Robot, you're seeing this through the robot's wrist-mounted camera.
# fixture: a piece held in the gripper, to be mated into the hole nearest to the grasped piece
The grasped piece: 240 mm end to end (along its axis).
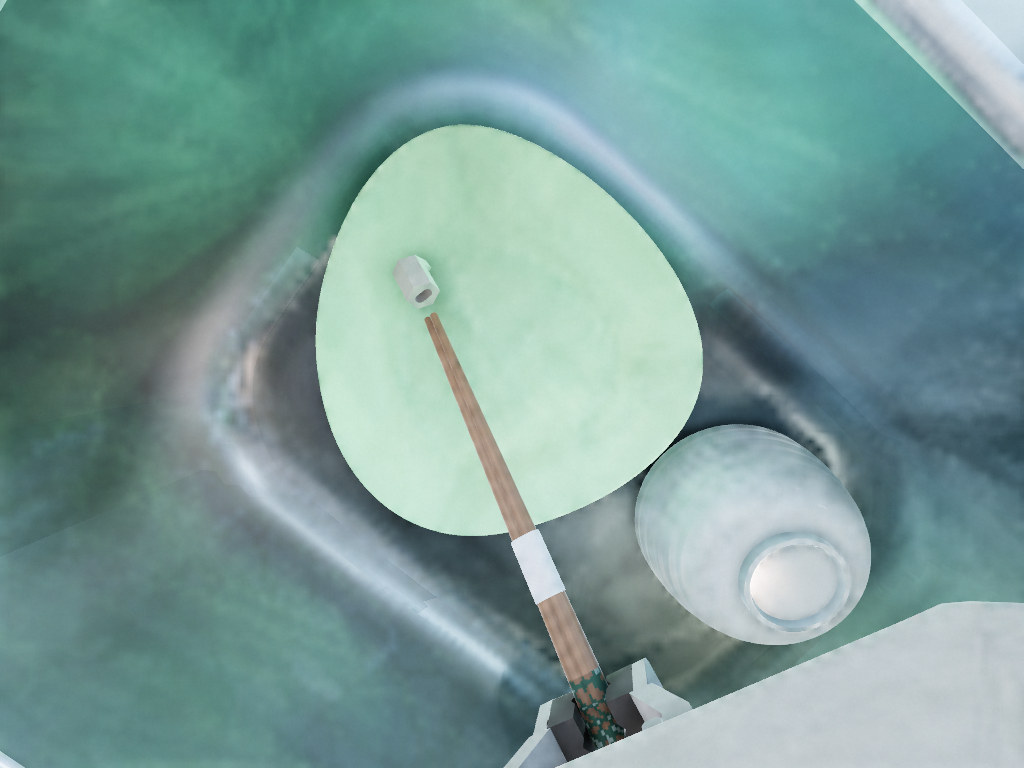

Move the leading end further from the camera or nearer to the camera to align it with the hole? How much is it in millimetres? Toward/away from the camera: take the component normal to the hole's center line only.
3.6 mm further

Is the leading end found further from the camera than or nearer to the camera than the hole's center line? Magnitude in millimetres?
3.6 mm nearer

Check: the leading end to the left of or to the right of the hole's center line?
Left

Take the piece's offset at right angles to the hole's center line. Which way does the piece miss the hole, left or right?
left

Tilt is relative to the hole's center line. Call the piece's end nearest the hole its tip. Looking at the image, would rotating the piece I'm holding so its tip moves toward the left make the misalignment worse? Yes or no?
No
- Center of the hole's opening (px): (423, 296)
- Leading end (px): (430, 316)
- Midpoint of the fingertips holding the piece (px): (604, 698)
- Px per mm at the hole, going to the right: 1.9
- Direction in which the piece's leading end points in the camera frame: [-0.39, -0.79, 0.47]
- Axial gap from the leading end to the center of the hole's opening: 17.8 mm
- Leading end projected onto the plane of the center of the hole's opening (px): (417, 293)
